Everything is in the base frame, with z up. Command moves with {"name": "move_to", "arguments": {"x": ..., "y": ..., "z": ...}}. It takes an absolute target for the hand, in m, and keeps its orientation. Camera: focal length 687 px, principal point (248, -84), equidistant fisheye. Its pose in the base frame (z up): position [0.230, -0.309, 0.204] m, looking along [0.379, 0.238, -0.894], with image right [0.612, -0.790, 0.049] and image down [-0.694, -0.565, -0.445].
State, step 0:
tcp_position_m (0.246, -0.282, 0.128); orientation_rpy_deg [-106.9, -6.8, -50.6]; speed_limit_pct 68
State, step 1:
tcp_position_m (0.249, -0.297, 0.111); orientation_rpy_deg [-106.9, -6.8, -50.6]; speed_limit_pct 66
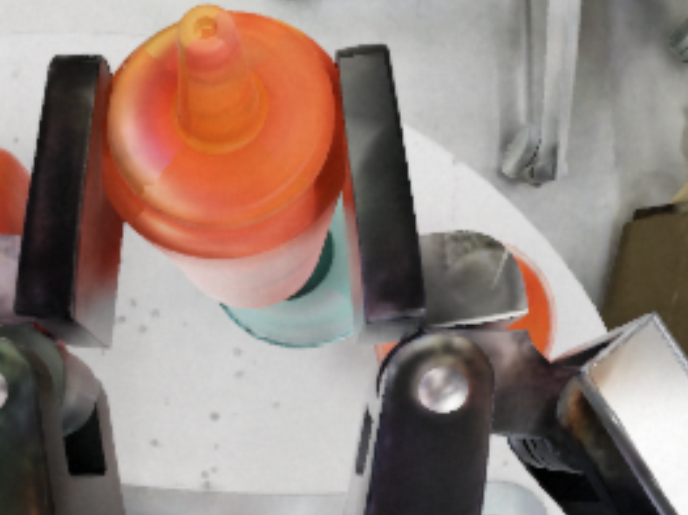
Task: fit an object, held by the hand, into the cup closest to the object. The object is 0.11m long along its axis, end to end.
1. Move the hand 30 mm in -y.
{"name": "move_to", "arguments": {"x": 0.249, "y": -0.327, "z": 0.111}}

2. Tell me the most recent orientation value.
[-106.9, -6.8, -50.6]
